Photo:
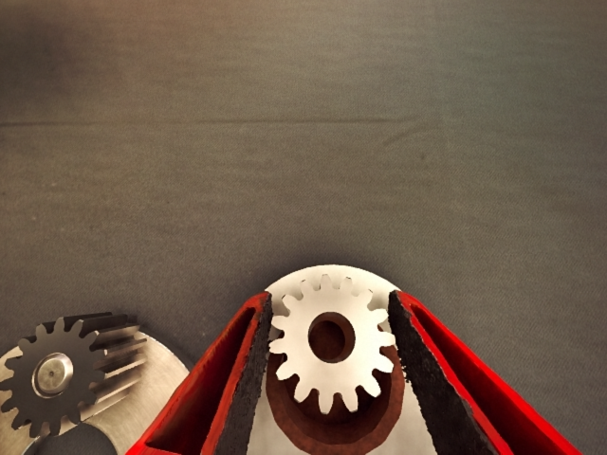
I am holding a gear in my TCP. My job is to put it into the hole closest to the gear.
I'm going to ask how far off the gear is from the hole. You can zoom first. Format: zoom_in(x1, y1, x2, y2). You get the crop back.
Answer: zoom_in(190, 115, 530, 455)
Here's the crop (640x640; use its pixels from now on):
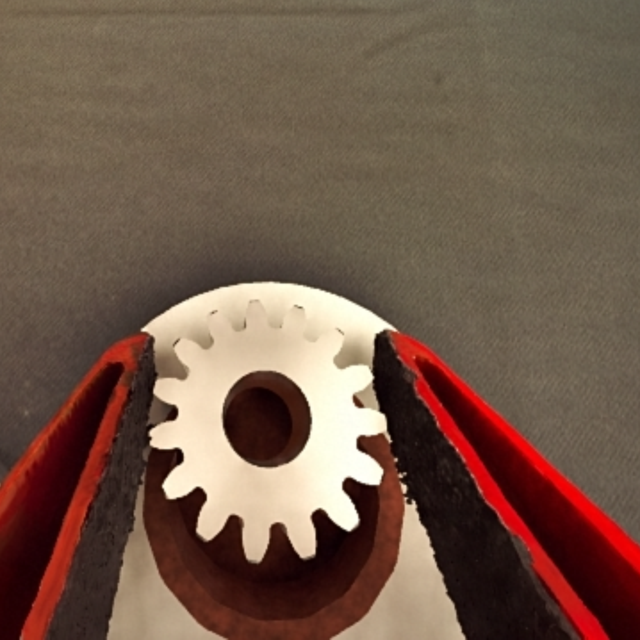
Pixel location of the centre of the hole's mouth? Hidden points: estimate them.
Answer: (272, 496)
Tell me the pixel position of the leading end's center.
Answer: (258, 422)
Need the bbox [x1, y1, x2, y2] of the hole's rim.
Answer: [167, 385, 379, 620]
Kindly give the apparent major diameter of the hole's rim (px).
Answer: 237 px
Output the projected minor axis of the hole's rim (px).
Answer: 210 px
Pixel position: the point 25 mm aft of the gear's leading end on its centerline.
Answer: (266, 417)
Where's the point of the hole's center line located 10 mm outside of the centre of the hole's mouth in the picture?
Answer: (276, 513)
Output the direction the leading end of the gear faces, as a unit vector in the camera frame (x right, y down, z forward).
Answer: [0.03, 0.45, 0.89]
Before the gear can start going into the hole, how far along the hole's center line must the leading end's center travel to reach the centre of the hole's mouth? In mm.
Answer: 5.5 mm
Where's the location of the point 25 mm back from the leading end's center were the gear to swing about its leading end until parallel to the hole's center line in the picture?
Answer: (267, 451)
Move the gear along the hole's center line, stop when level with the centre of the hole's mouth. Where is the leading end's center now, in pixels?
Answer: (256, 418)
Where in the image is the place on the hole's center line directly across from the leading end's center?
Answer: (274, 505)
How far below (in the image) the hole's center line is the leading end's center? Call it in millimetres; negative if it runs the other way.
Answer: -16.5
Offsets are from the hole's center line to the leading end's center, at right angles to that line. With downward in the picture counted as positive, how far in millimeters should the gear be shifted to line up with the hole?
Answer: +16.5 mm
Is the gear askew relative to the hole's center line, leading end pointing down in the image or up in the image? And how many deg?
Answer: down, 13°
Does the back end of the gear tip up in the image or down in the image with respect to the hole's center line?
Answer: up
